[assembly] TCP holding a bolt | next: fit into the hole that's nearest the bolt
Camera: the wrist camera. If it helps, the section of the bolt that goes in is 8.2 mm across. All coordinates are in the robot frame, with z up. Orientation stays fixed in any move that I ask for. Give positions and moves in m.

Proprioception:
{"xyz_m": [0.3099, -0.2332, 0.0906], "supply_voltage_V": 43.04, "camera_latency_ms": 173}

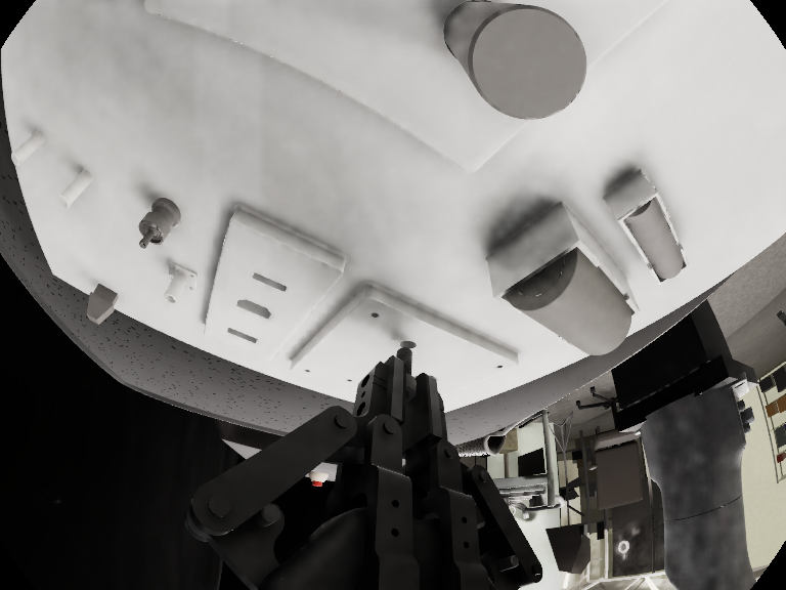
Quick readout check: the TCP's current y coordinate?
-0.2332
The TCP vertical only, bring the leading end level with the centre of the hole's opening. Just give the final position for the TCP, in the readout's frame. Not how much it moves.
[0.3099, -0.2332, 0.0845]
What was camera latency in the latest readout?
173 ms
